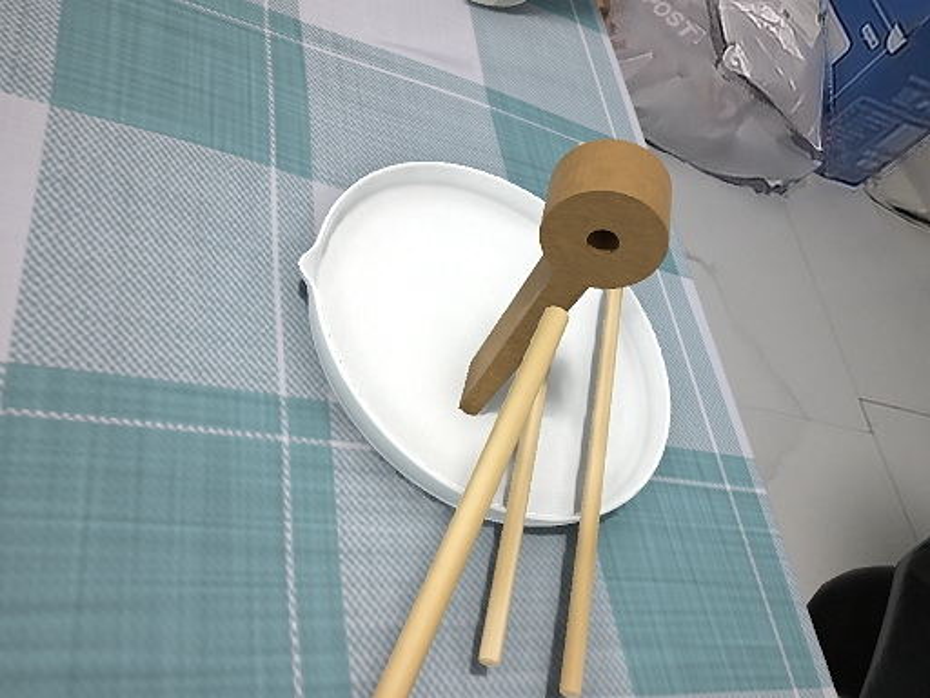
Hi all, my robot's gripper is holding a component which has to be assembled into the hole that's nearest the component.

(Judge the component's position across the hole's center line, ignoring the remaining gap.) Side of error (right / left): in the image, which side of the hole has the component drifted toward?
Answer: Left

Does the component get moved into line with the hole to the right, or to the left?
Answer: right
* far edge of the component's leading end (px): (557, 319)
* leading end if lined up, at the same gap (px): (590, 329)
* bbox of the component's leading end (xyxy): [545, 304, 570, 320]
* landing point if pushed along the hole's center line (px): (573, 226)

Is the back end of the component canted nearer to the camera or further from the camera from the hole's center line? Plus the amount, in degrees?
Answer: 13 deg further

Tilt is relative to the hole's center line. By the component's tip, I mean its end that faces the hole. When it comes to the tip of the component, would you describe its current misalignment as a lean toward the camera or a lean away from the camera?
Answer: Toward

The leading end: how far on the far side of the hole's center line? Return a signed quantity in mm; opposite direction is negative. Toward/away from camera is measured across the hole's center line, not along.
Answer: -3.1

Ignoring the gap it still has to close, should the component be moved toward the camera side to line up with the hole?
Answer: No
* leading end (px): (558, 312)
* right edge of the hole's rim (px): (619, 244)
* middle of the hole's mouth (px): (602, 242)
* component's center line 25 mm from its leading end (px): (510, 423)

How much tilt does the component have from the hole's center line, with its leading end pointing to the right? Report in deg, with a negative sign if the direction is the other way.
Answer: 12

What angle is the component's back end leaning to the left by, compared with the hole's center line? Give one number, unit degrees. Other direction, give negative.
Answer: 12
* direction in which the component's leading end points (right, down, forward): [0.39, -0.80, 0.45]
